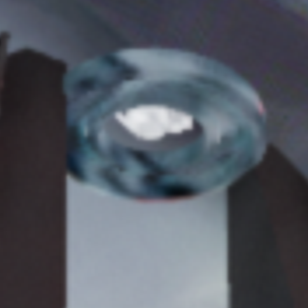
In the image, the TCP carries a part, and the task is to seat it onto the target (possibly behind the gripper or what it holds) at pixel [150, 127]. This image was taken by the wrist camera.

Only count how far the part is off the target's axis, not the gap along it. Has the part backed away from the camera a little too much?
No
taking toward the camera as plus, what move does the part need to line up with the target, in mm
-6 mm
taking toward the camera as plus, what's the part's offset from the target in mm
+6 mm
